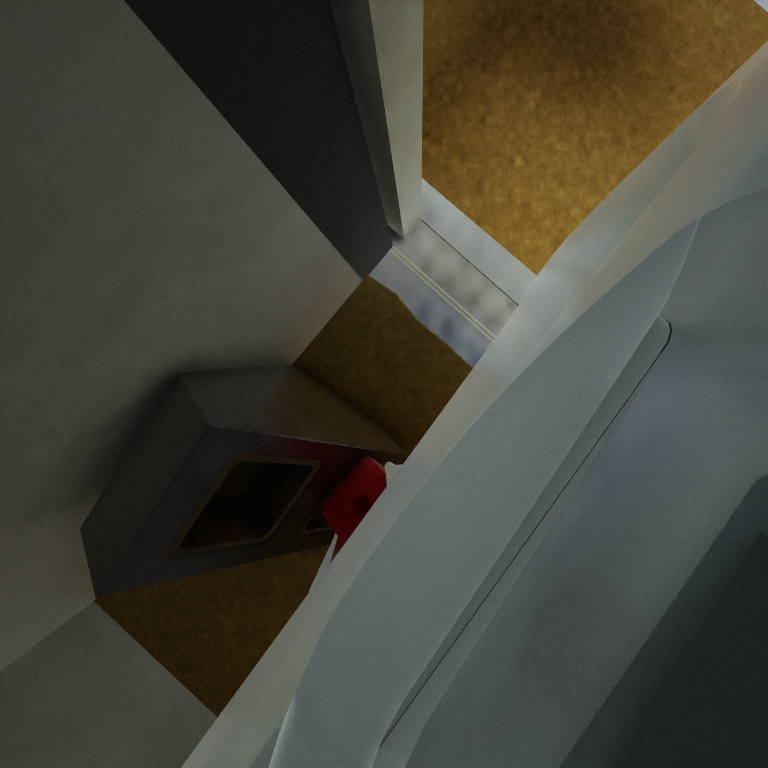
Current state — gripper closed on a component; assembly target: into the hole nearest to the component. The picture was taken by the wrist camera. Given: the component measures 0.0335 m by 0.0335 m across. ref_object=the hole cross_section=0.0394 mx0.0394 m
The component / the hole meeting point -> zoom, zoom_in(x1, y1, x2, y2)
zoom_in(300, 380, 470, 550)
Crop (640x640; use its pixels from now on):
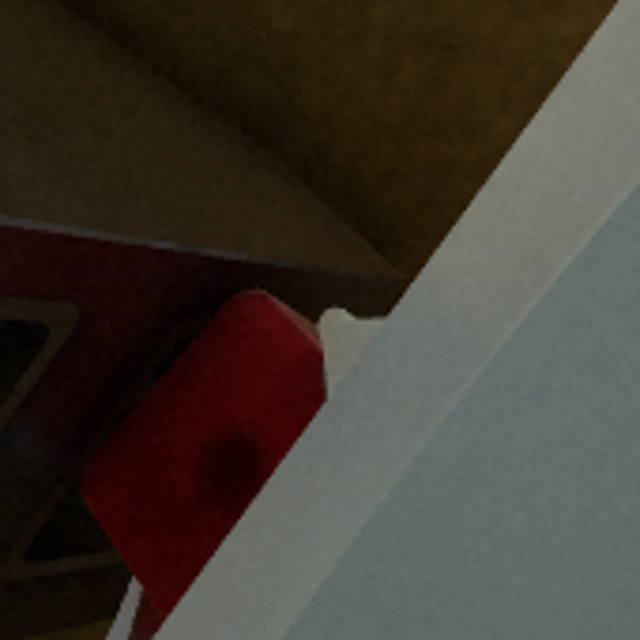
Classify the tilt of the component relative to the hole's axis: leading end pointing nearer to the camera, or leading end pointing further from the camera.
further
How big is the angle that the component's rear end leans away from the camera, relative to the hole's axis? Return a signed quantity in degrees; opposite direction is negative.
-9
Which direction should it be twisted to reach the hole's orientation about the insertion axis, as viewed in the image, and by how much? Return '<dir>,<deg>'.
counterclockwise,13
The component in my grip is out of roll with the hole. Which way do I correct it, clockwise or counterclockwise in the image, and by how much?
Counterclockwise, by 13°.
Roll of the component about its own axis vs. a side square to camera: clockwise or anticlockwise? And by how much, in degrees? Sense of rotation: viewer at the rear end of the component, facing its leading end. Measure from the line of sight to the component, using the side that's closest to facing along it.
anticlockwise, 13°
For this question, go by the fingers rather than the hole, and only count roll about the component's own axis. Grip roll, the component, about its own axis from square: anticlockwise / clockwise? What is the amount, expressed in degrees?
clockwise, 6°
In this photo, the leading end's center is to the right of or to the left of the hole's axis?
right
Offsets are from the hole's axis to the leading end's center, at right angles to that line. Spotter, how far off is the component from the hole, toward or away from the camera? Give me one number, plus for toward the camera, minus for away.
+11.8 mm
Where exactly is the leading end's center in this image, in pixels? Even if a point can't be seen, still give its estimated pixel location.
[221, 410]
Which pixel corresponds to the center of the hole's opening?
[187, 444]
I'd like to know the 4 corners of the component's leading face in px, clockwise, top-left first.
[241, 274], [357, 353], [203, 530], [63, 476]
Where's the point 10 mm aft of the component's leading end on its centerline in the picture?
[263, 461]
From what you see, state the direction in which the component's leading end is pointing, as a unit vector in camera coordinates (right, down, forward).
[-0.59, -0.46, 0.67]
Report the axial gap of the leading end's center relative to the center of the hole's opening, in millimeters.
5.0 mm
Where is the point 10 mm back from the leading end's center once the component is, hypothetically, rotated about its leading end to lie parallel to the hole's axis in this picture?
[268, 464]
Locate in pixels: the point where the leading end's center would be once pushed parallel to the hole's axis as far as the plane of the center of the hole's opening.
[199, 384]
